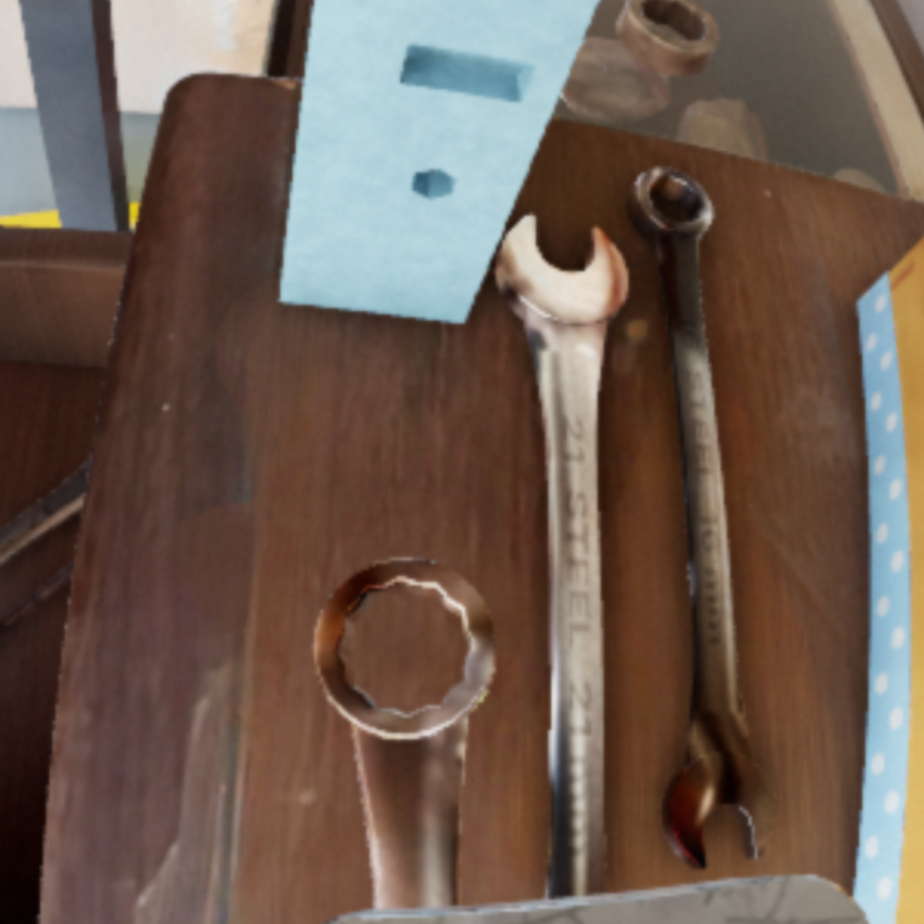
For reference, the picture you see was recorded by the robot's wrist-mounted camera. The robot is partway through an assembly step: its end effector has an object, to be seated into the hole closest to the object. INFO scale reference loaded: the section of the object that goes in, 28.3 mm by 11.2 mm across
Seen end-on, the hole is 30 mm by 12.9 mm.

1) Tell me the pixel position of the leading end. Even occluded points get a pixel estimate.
[403, 562]
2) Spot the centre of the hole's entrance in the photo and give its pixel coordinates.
[466, 73]
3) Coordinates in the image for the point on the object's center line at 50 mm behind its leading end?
[414, 860]
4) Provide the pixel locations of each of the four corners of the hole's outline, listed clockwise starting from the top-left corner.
[408, 43], [536, 65], [521, 103], [398, 83]
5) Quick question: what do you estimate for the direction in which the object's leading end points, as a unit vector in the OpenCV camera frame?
[-0.04, -0.97, 0.25]
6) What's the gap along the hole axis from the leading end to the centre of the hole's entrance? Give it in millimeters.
119 mm
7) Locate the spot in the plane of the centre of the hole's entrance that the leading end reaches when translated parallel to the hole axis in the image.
[420, 72]
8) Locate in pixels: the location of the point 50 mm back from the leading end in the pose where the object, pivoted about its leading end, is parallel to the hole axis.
[391, 863]
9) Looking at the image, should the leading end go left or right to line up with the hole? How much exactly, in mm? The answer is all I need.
Right, 11 mm
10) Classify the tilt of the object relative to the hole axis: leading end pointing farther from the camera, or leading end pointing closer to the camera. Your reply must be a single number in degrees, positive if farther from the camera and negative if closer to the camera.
-9
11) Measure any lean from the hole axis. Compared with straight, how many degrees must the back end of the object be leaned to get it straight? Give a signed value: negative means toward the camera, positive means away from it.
-9°
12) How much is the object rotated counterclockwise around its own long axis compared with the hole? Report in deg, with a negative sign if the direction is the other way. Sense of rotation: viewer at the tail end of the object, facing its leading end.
15
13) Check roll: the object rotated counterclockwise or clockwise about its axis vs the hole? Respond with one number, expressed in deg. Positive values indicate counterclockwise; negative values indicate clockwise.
15
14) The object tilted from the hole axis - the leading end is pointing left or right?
Left
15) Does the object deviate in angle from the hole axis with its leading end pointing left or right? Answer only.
Left
